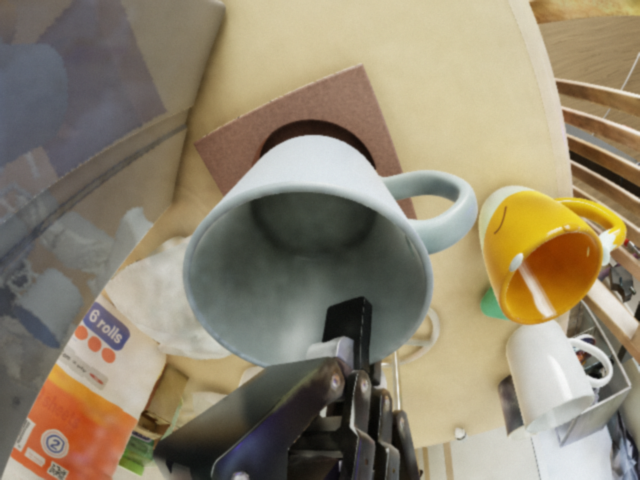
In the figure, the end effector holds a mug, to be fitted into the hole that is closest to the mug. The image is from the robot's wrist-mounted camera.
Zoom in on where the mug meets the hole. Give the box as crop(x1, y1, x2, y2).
crop(90, 20, 430, 360)
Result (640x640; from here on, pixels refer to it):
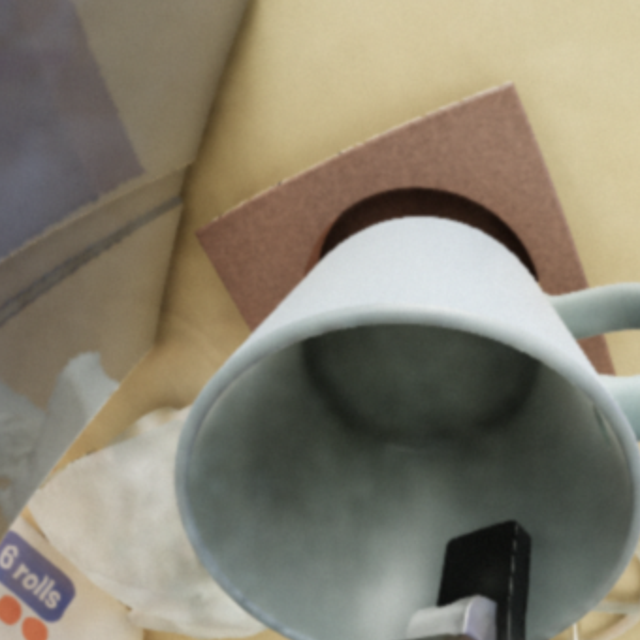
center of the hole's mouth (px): (419,307)
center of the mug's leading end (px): (422,338)
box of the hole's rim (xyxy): [302, 187, 541, 408]
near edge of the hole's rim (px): (454,192)
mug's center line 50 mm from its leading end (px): (414,425)
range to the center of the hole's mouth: 20.2 cm
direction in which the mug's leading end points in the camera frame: [0.02, -0.52, 0.85]
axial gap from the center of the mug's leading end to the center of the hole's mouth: 24.7 mm
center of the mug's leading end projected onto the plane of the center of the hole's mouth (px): (430,307)
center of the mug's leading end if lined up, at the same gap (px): (409,337)

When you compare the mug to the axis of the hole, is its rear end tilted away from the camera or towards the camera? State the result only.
towards

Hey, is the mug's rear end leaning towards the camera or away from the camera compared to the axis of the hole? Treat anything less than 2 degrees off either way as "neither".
towards

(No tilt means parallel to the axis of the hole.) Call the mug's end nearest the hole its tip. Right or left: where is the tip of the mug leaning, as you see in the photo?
left

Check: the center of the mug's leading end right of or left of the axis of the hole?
right

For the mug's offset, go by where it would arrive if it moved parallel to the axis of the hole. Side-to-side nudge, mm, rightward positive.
-3.8 mm
